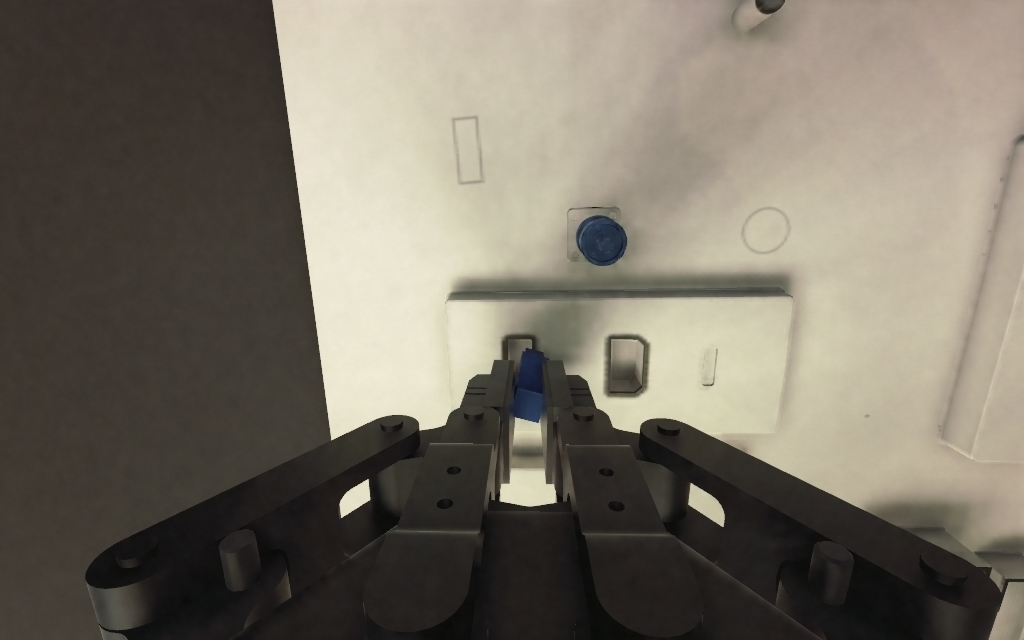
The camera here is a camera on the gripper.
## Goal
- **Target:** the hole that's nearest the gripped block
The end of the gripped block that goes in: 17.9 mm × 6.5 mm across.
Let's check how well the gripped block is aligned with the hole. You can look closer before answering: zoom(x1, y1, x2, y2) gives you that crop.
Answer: zoom(450, 300, 570, 420)
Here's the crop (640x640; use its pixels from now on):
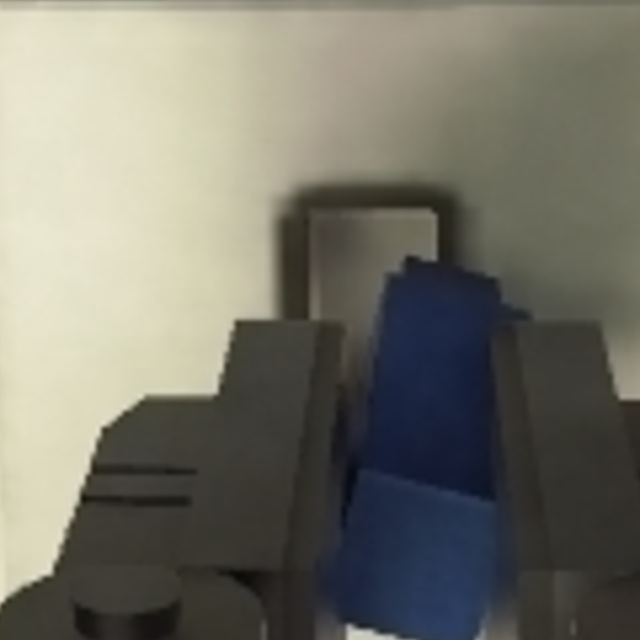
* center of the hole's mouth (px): (376, 356)
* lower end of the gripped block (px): (420, 389)
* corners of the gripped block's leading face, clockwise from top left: (404, 253), (500, 275), (435, 522), (342, 500)
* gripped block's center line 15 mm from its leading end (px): (419, 482)
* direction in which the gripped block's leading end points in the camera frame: [0.03, -0.26, 0.96]
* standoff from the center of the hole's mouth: 0.7 mm
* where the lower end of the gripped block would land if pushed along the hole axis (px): (420, 385)
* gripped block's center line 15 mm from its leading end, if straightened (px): (418, 484)
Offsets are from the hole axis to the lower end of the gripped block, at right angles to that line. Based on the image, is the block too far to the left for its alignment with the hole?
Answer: No
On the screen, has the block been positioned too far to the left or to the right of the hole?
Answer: It has been positioned too far to the right.
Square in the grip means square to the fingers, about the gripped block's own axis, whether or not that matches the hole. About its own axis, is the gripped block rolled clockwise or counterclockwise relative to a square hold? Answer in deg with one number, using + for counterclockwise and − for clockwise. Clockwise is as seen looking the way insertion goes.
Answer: -13.2
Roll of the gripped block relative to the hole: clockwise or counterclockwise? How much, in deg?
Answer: 13.6° clockwise
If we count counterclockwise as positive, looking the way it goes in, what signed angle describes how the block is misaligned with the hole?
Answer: -13.6°
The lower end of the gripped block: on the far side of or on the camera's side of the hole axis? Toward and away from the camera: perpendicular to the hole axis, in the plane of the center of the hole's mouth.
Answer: far side
